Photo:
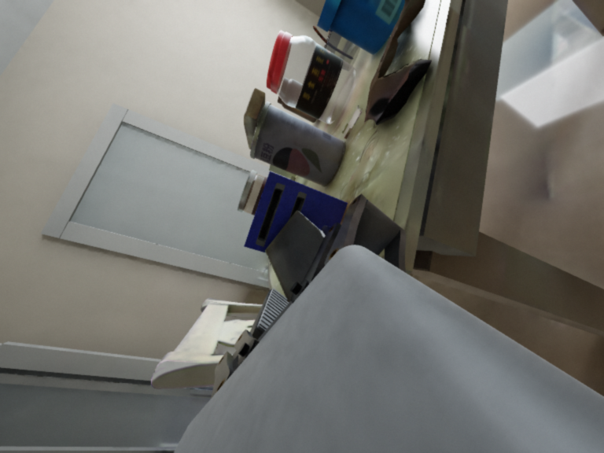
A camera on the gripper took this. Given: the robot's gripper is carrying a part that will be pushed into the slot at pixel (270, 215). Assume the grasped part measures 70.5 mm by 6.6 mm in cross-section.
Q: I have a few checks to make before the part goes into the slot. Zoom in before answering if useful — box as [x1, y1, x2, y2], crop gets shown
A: [210, 140, 380, 310]
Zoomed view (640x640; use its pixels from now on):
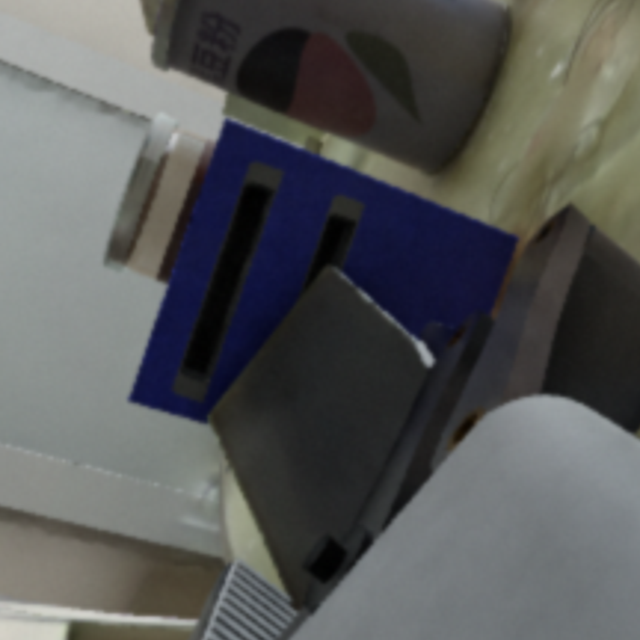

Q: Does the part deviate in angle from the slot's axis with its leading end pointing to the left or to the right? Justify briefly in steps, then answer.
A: Leading end at [271, 344]
50 mm back along its center line: [324, 417]
If it were straight, that would be at [292, 372]
The difference has a component of 33.7 px to the right
At about 3.38 px/mm, that's 33.7 / 3.38 = 10.0 mm
Its back end leans asin(10.0 / 50) = 12° that way, so its leading end points to the left
So: Left

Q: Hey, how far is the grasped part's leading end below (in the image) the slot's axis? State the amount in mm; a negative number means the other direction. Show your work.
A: Leading end at [271, 344], slot at [226, 282]
Gap along the axis ≈ 8.3 mm
Pushed straight in, it lands at [269, 340]
Its miss has a component of 59.4 px toward the bottom of the picture
Scale that way ≈ 2.73 px/mm
Offset = 59.4 / 2.73 = 21.8 mm
So: 21.8

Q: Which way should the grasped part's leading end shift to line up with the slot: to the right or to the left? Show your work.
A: Leading end at [271, 344], slot at [226, 282]
Gap along the axis ≈ 8.3 mm
Pushed straight in, it lands at [269, 340]
Its miss has a component of 41.1 px to the right
Scale that way ≈ 2.77 px/mm
Offset = 41.1 / 2.77 = 14.8 mm
So: Left

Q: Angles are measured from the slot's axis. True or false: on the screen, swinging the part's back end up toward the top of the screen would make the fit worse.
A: False

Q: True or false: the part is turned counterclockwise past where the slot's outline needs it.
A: False
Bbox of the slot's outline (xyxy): [179, 179, 274, 383]
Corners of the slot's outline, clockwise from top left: [247, 179], [274, 189], [206, 383], [179, 375]
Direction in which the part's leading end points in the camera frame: [-0.40, -0.41, 0.82]
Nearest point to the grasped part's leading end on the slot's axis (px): [228, 284]
